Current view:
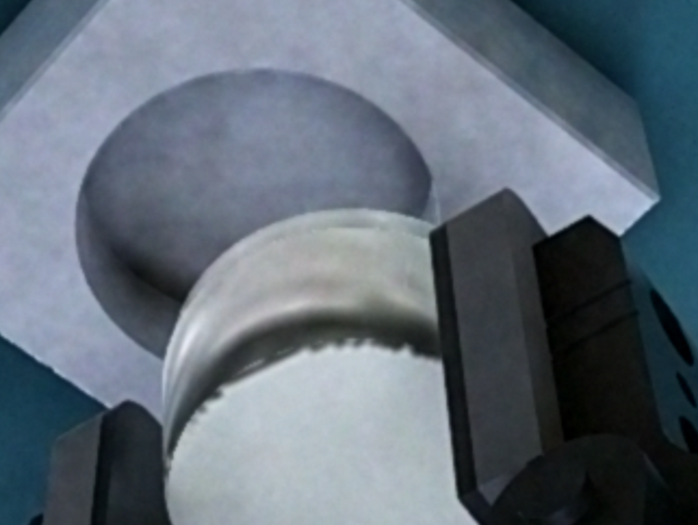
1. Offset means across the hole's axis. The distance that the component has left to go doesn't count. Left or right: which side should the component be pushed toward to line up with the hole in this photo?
left
